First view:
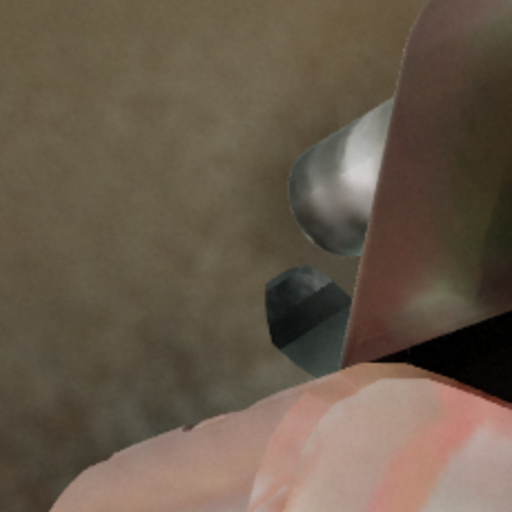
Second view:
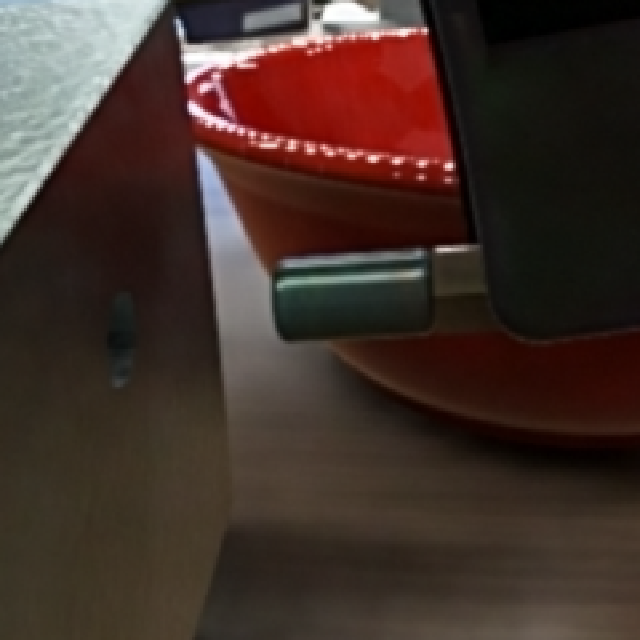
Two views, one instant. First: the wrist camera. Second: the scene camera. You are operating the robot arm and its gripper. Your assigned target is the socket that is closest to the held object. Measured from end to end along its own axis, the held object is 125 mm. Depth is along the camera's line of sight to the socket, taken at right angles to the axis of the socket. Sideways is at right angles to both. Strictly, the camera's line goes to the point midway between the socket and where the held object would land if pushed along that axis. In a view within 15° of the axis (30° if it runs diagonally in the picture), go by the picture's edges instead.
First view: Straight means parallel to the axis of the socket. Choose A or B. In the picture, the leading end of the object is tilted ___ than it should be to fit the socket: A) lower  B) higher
B
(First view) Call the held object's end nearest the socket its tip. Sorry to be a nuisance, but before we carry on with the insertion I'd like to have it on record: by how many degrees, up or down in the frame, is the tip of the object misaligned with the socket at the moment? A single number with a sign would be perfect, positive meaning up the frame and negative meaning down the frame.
+4°
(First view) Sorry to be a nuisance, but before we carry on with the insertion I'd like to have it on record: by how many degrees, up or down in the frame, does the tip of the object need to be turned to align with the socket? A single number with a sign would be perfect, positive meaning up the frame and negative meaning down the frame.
-4°
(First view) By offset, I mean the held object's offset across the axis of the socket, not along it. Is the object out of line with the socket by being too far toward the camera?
Yes
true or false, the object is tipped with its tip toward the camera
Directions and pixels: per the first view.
false
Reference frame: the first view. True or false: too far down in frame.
False
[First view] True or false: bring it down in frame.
True
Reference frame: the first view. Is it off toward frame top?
Yes
